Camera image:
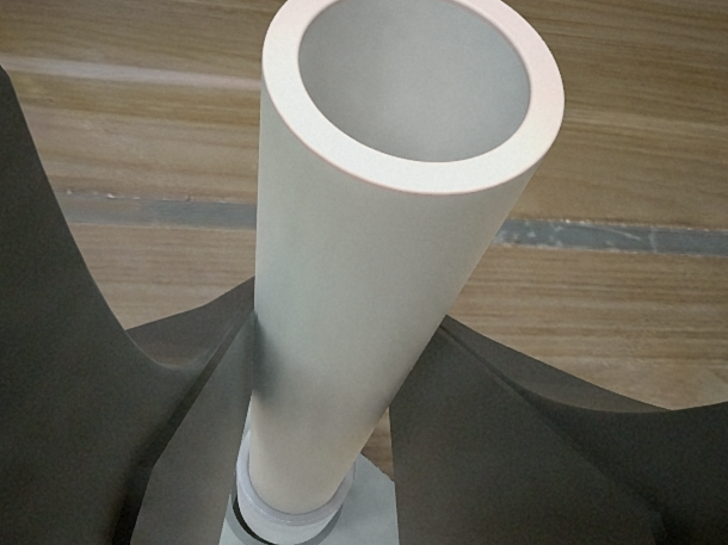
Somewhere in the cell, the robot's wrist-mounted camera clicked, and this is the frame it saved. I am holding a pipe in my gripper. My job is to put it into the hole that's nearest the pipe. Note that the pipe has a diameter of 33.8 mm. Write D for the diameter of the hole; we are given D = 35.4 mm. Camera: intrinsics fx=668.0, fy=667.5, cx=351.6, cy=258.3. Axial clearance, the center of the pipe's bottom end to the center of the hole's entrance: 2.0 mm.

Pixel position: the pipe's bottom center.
(288, 491)

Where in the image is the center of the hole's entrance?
(283, 490)

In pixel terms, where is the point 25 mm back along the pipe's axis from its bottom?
(292, 476)

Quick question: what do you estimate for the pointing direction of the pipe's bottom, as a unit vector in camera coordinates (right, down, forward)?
[-0.14, 0.49, 0.86]

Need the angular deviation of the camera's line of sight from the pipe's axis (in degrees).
11

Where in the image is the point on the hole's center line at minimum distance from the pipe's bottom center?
(283, 489)

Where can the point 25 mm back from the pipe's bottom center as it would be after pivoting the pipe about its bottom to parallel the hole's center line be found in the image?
(293, 473)

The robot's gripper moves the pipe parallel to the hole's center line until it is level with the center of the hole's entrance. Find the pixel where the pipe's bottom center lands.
(287, 493)

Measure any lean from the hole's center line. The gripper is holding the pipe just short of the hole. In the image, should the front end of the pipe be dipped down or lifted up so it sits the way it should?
down

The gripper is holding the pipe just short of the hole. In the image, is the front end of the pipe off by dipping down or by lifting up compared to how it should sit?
up
